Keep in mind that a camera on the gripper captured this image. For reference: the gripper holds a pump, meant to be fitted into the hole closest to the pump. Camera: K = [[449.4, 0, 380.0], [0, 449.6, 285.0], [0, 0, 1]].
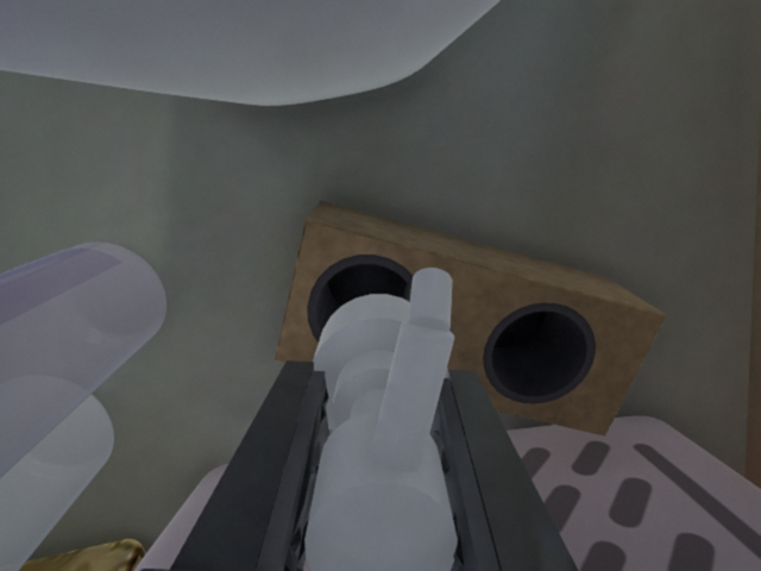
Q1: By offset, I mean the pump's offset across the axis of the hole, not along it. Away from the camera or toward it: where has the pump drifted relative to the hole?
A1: Toward it

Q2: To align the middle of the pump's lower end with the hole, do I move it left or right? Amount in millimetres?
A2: 3 mm left

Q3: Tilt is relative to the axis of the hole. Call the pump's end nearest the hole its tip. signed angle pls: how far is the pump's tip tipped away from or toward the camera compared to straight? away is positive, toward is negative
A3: +5.7°

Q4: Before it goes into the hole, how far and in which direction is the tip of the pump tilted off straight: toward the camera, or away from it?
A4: 5.7° away from the camera

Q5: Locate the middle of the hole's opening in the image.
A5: [366, 312]

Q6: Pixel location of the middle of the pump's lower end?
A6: [378, 350]

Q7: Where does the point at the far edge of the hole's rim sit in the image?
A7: [366, 358]

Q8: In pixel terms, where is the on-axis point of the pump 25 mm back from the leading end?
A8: [381, 409]

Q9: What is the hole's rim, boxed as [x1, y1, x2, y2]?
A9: [316, 263, 416, 357]

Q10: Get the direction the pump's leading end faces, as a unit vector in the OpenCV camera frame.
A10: [-0.02, -0.23, 0.97]

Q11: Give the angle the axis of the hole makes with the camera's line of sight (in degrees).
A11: 22.2

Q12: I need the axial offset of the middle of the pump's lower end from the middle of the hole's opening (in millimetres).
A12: 26

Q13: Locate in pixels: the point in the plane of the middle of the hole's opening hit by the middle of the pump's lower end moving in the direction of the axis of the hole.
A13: [377, 305]

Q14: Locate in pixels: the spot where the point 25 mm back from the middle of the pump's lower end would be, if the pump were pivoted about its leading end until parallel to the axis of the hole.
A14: [380, 422]
